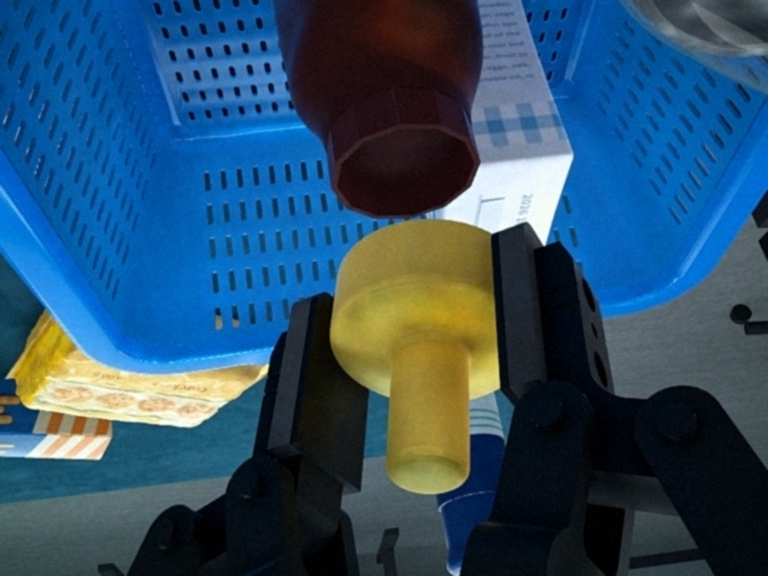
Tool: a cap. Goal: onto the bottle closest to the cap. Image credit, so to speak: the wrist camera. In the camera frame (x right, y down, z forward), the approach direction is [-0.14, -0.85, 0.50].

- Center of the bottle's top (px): [405, 175]
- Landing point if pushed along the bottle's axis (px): [410, 178]
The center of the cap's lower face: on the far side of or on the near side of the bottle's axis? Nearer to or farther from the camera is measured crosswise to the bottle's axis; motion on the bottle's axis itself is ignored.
Far side
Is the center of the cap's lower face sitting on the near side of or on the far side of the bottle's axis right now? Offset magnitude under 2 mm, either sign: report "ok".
ok
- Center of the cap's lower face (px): [432, 287]
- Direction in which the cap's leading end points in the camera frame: [0.06, -0.74, 0.67]
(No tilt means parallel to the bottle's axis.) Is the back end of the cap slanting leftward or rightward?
It slants leftward.
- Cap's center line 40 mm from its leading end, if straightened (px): [468, 470]
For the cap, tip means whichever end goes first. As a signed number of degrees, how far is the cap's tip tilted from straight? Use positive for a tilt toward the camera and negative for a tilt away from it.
-13°
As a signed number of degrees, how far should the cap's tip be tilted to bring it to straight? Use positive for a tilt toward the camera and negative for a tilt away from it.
+13°
